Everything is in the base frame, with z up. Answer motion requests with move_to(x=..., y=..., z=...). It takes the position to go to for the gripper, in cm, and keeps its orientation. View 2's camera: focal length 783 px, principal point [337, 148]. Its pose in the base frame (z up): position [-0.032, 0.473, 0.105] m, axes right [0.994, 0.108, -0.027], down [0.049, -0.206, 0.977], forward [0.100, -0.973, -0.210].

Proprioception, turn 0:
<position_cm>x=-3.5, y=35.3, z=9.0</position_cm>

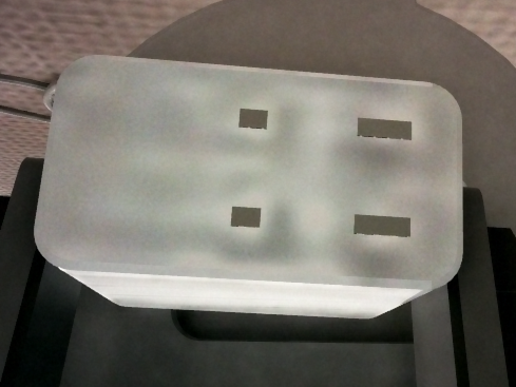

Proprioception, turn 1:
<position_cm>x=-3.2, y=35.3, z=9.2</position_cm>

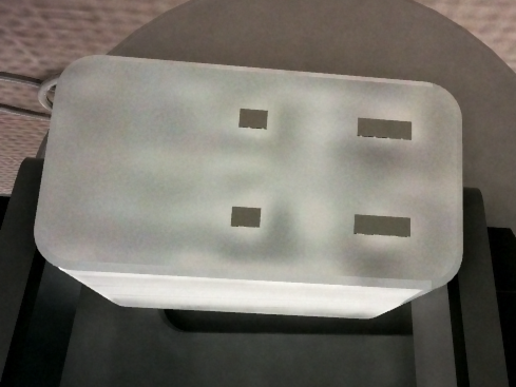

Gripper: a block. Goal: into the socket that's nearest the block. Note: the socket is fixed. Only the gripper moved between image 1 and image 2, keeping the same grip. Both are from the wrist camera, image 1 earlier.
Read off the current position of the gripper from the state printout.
x=-3.2, y=35.3, z=9.2

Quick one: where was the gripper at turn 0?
x=-3.5, y=35.3, z=9.0

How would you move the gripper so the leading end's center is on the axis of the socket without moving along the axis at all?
move_to(x=-2.0, y=35.3, z=9.3)
